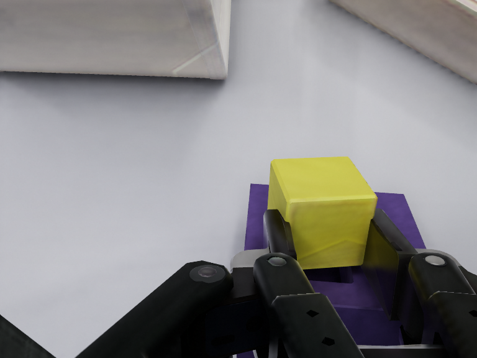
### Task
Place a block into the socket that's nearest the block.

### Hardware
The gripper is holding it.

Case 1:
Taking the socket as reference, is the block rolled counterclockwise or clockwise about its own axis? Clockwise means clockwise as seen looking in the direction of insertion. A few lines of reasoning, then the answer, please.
Across its leading end, its midline runs from (272, 247) to (350, 242)
Matched to the socket, that would run from (272, 241) to (352, 247)
So it's rolled about 12° counterclockwise
Answer: counterclockwise

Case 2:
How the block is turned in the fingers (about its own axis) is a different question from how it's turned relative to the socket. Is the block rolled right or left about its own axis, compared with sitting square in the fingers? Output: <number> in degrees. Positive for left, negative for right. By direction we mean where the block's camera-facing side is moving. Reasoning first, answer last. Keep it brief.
Across its leading end, its midline runs from (272, 247) to (350, 242)
Square in the fingers, that would run from (272, 243) to (352, 245)
So it's rolled about 7° right
Answer: -7

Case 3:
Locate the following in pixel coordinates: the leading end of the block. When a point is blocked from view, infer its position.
(312, 244)

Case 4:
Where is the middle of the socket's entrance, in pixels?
(306, 253)

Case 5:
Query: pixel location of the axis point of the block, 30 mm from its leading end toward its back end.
(322, 175)

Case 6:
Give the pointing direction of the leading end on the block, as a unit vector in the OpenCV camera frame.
[-0.03, 0.86, 0.51]

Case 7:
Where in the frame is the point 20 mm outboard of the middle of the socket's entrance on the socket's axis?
(313, 210)

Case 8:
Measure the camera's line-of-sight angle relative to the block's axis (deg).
52°

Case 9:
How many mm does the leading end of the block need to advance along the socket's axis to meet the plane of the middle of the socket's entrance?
4.6 mm

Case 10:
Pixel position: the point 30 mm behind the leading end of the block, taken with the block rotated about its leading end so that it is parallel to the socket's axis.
(322, 176)

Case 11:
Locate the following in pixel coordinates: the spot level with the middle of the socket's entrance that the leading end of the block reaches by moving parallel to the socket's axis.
(310, 254)

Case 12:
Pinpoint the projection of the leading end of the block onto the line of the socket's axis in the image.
(308, 243)

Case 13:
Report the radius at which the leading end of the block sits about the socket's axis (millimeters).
1.6 mm
